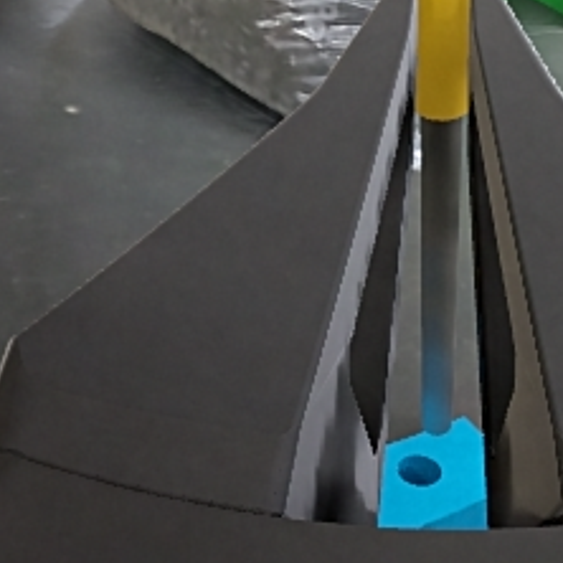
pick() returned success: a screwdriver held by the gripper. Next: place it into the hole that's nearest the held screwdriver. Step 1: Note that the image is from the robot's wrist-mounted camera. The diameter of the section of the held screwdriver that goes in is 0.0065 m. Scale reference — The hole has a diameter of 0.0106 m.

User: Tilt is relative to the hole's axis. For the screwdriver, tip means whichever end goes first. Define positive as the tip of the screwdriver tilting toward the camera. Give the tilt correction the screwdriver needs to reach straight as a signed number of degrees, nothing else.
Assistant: 10

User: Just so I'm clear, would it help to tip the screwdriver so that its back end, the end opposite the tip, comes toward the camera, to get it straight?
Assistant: No

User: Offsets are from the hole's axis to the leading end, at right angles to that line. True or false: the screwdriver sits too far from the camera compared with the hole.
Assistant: False

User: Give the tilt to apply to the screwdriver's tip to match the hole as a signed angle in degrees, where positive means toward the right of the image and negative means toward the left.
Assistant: -8°

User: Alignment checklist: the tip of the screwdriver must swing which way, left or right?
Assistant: left

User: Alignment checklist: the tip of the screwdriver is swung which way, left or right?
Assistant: right
